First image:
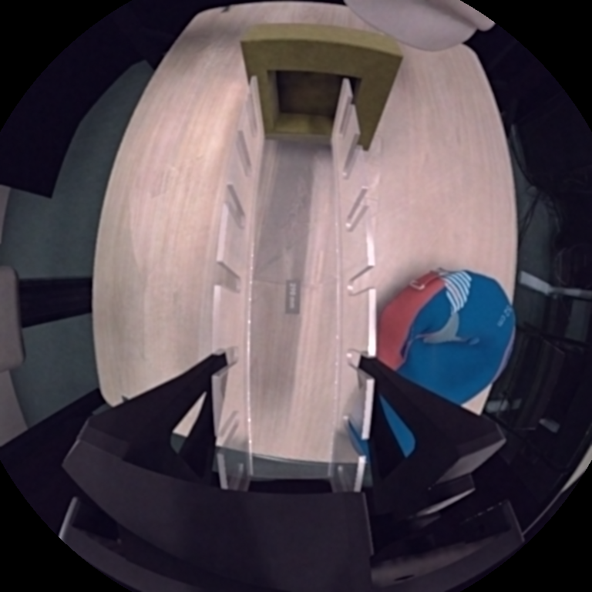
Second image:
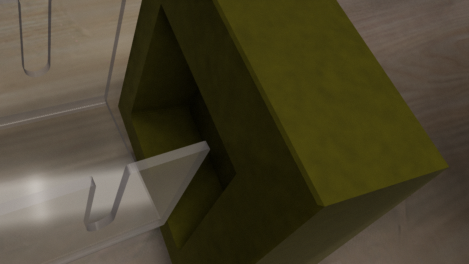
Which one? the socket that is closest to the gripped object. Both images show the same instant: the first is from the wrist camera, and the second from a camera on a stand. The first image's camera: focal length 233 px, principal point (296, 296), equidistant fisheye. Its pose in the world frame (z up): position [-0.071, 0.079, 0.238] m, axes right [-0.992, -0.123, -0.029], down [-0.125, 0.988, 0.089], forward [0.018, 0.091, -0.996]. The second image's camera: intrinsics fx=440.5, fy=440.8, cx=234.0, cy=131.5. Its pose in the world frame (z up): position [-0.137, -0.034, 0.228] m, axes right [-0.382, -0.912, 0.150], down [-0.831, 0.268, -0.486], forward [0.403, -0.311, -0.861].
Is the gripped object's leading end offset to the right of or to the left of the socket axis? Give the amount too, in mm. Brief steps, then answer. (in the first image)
Leading end at (298, 108), socket at (312, 105)
Gap along the axis ≈ 7.0 mm
Pushed straight in, it lands at (300, 103)
Its miss has a component of 12.3 px to the left
Scale that way ≈ 1.22 px/mm
Offset = 12.3 / 1.22 = 10.1 mm
So: 10.1 mm left

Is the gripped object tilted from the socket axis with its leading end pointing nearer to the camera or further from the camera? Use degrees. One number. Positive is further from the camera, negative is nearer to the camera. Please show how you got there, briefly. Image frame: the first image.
Leading end at (298, 108)
50 mm back along its center line: (297, 149)
If it were straight, that would be at (290, 149)
The difference has a component of 0.0 px nearer to the camera
At about 0.92 px/mm, that's 0.0 / 0.92 = 0.0 mm
Its tail end leans asin(0.0 / 50) = 0° that way
So: 0

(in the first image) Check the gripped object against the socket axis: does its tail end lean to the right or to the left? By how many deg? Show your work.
Leading end at (298, 108)
50 mm back along its center line: (297, 149)
If it were straight, that would be at (290, 149)
The difference has a component of 7.6 px to the right
At about 1.45 px/mm, that's 7.6 / 1.45 = 5.2 mm
Its tail end leans asin(5.2 / 50) = 6° that way, so its leading end points to the left
So: 6° right
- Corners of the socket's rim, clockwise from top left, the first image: (266, 69), (362, 78), (347, 138), (274, 131)
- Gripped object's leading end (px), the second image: (145, 118)
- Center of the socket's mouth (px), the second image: (170, 137)
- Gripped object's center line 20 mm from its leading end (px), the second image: (94, 131)
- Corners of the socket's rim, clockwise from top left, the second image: (160, 3), (236, 173), (178, 252), (130, 116)
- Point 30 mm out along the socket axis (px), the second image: (90, 152)
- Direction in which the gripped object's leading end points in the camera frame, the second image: [0.82, -0.25, 0.52]
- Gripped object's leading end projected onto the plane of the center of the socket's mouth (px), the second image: (162, 115)
